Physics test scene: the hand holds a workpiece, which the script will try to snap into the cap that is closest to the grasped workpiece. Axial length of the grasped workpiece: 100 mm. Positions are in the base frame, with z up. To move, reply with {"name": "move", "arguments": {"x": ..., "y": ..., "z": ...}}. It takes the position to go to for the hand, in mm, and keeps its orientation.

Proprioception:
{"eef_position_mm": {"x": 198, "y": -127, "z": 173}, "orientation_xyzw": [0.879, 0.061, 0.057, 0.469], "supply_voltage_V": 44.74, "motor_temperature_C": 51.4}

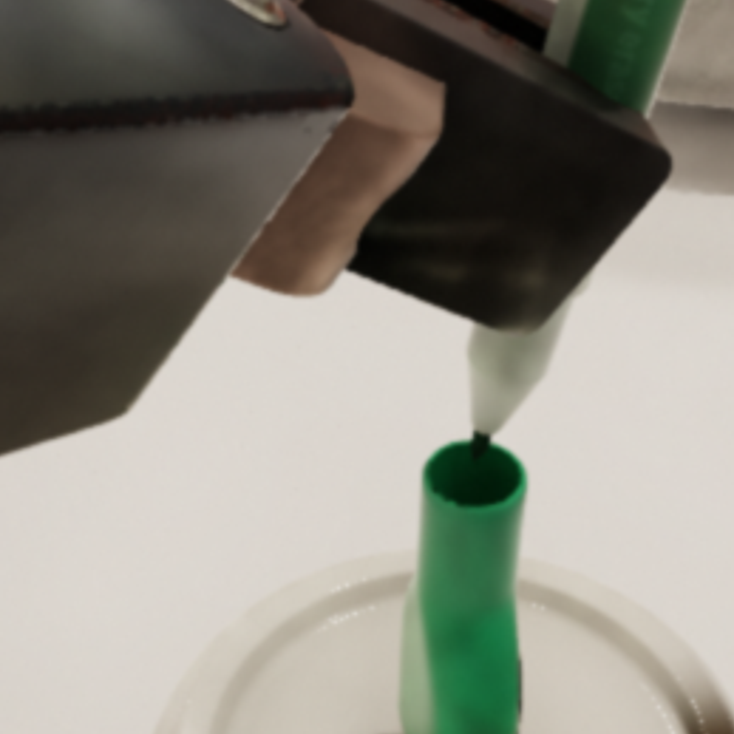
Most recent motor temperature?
51.4 C

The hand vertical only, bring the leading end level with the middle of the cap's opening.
{"name": "move", "arguments": {"x": 198, "y": -127, "z": 172}}

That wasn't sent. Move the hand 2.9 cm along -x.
{"name": "move", "arguments": {"x": 169, "y": -127, "z": 173}}
